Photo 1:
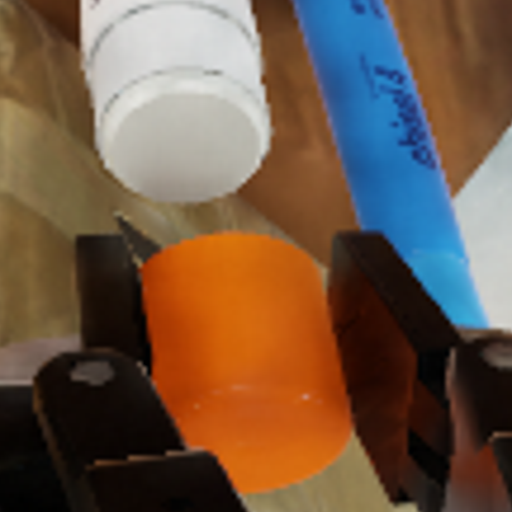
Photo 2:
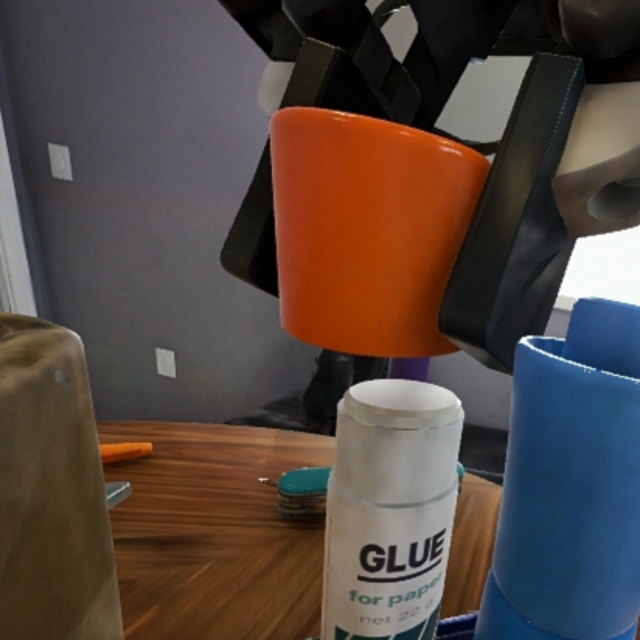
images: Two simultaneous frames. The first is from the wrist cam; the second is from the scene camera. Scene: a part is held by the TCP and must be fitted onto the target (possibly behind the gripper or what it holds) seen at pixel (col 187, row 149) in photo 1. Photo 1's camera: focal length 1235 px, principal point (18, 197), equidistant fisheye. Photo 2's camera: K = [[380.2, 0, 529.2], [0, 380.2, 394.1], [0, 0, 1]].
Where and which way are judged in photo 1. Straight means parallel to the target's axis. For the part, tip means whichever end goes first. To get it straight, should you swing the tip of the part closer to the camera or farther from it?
farther
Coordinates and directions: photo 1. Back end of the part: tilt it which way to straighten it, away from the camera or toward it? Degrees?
Toward the camera, 7°
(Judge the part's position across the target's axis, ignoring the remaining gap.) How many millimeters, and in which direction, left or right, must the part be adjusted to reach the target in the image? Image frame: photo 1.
2.3 mm, left
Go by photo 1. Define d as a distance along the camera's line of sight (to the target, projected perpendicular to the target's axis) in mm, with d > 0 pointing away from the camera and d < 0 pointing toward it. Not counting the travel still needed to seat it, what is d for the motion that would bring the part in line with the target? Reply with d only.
-14.6
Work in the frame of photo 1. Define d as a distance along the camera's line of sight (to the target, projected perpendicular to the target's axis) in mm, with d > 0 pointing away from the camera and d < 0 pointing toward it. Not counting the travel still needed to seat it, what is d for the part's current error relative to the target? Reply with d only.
14.6
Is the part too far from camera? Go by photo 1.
Yes
